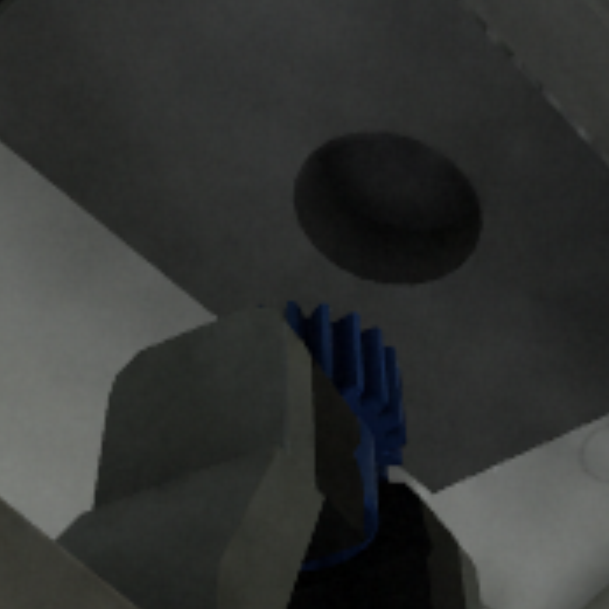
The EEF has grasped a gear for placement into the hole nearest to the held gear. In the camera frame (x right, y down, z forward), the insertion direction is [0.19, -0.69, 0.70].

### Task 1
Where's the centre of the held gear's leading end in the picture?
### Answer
(297, 374)
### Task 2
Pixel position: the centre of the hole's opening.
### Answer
(386, 212)
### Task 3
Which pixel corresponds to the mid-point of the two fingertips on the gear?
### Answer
(311, 449)
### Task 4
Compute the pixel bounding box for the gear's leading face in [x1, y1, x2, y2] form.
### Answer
[194, 301, 398, 439]
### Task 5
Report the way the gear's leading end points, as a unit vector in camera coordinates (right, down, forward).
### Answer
[-0.08, -0.72, 0.69]
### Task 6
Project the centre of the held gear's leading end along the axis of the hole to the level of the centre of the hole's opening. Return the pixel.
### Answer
(363, 193)
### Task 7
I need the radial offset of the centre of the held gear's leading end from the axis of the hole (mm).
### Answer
4
